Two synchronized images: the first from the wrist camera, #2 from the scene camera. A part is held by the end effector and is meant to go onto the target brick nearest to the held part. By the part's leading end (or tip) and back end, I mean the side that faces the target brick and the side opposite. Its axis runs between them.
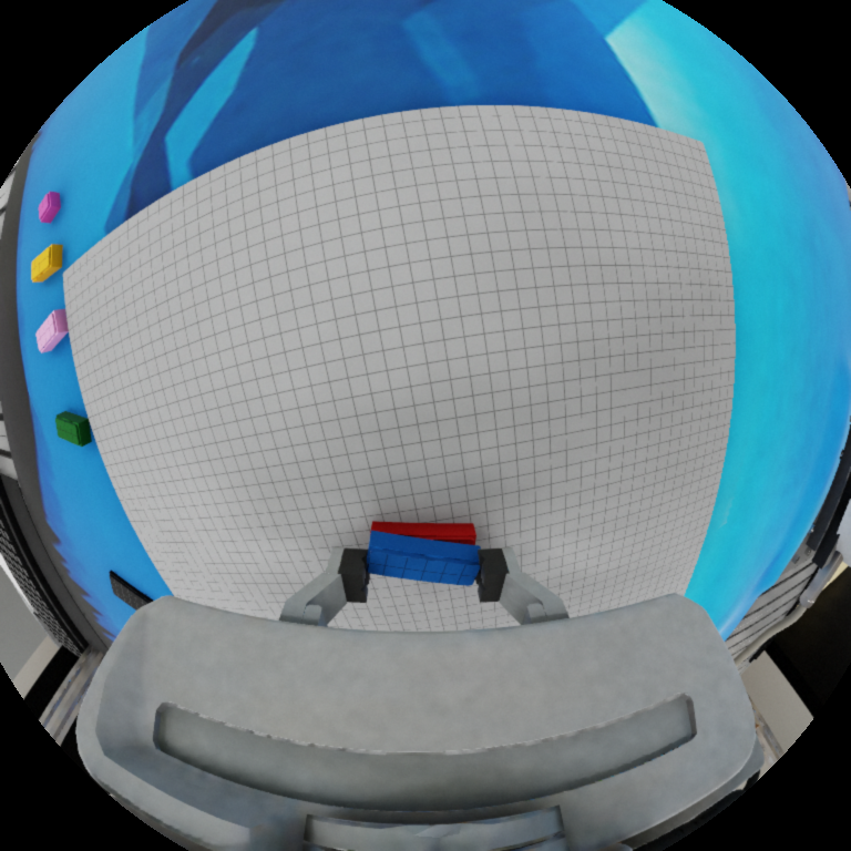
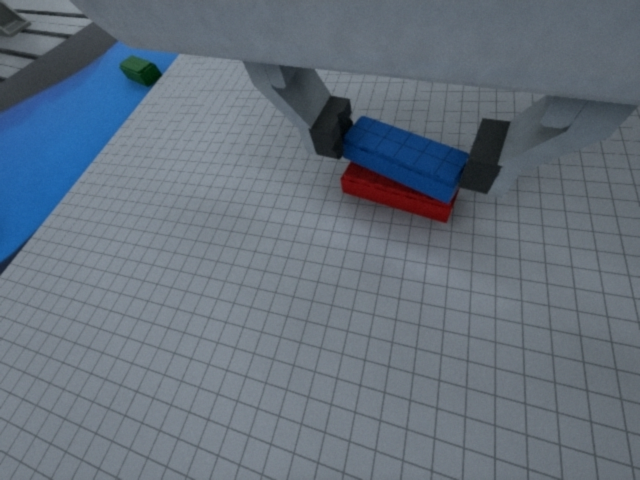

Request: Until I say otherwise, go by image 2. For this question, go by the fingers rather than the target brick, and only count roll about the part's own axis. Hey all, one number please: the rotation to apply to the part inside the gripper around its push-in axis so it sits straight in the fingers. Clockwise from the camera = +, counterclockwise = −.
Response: -12°
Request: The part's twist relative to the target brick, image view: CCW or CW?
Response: CW
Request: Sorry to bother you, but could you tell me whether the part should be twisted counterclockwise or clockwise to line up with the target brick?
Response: Counterclockwise
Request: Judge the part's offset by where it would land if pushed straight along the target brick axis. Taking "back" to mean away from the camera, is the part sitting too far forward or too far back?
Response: too far back
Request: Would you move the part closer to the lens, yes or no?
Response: Yes
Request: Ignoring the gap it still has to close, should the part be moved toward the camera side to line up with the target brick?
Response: Yes
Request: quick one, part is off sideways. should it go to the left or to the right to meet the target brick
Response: to the left
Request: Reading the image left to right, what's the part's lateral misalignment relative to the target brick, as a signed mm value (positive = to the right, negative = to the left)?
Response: +0.7 mm
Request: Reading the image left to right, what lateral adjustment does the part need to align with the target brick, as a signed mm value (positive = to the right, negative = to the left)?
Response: -0.7 mm
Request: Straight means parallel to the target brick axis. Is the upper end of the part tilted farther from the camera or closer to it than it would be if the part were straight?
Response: closer
